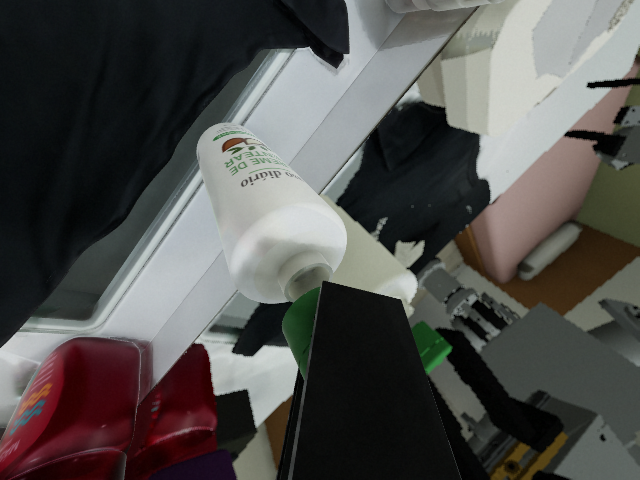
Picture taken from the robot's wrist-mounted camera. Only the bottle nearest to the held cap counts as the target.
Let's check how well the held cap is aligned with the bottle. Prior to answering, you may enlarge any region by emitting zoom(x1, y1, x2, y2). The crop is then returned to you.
zoom(240, 250, 380, 390)
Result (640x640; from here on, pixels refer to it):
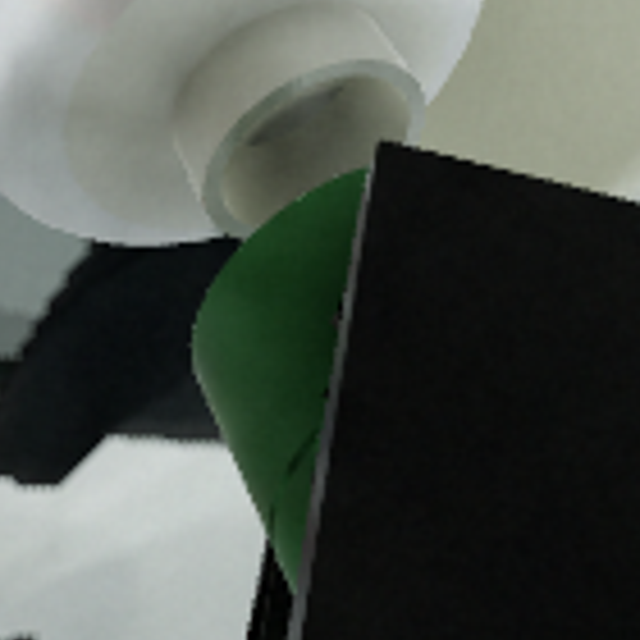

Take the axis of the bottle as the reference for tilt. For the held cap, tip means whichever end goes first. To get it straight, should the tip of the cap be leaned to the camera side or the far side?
Lean it 4° to the camera side.

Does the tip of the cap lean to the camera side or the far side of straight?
It leans to the far side, by 4°.

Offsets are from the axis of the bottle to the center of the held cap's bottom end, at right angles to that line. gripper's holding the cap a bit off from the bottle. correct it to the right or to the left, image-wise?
to the right

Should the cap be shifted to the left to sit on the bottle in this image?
No
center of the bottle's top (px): (320, 155)
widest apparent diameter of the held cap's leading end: 341 px
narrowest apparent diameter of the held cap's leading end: 190 px
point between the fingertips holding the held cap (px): (474, 404)
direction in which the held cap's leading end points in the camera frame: [-0.47, -0.50, 0.73]
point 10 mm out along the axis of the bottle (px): (362, 226)
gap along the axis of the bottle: 14.5 mm
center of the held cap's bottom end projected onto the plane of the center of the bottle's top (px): (287, 179)
